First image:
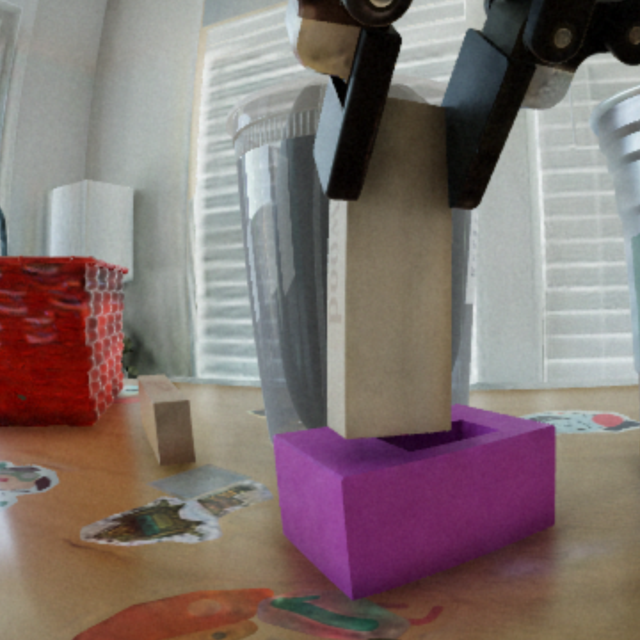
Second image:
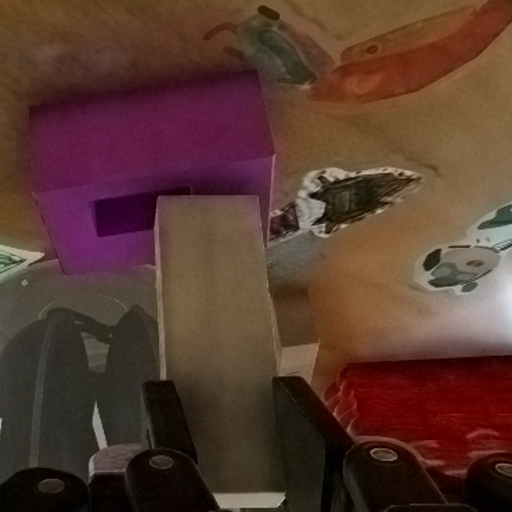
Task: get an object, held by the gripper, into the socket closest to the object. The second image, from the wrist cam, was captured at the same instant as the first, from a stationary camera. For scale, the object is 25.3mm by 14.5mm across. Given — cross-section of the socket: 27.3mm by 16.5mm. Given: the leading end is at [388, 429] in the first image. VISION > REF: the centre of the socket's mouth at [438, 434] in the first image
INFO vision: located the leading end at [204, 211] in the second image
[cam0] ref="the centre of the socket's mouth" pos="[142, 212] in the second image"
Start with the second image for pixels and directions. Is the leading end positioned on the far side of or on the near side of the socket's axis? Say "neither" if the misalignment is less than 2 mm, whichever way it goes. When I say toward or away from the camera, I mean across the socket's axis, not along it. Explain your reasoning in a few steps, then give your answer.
The second image: leading end at [204, 211], socket at [142, 212]
The first image: leading end at [388, 429], socket at [438, 434]
Let g be the gap along the axis, d the offset away from the second image's camera, and s the offset to the right in the second image
s ≈ 16.0 mm
In the second image it looks 1.6 mm out along the axis: 0.81 g + 0.59 d - 0.03 s = 1.6
In the first image it looks -11.3 mm across the axis (right is positive): -0.58 d - 0.81 s = -11.3
Solving: g = 4.7 mm, d = -2.9 mm
=> near side
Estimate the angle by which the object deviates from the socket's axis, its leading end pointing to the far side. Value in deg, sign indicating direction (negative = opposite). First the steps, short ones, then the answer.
If it were straight, the object would be seen about 54° from end-on
It's seen about 55° from end-on
Its back end leans 55 - 54 = 1° to the far side, so its leading end points to the near side
=> -1
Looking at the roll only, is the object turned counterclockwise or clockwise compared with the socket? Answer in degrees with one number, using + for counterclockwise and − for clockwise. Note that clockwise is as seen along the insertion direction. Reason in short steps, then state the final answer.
Across its leading end, its midline runs from [155, 211] to [253, 211]
Matched to the socket, that would run from [155, 216] to [253, 206]
So it's rolled about 9° clockwise
=> -9
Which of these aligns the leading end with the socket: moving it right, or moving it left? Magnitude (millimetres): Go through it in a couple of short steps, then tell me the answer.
Leading end at [204, 211], socket at [142, 212]
Gap along the axis ≈ 4.6 mm
Pushed straight in, it lands at [202, 197]
Its miss has a component of 60.8 px right
Scale that way ≈ 3.81 px/mm
Offset = 60.8 / 3.81 = 16.0 mm
=> left, 16.0 mm
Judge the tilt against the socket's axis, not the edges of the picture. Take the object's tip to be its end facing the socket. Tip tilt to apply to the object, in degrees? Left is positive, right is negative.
+4°
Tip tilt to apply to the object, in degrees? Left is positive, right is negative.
+4°
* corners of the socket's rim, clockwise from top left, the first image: [374, 437], [460, 419], [501, 430], [410, 452]
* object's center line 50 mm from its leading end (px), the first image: [389, 212]
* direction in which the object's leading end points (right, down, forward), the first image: [0.00, 1.00, -0.09]
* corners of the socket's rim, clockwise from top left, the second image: [87, 201], [192, 185], [195, 223], [97, 237]
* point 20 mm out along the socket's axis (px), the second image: [150, 276]
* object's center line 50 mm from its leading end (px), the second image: [218, 391]
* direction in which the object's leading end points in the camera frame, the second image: [-0.01, -0.91, 0.41]
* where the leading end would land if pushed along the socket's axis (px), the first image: [389, 448]
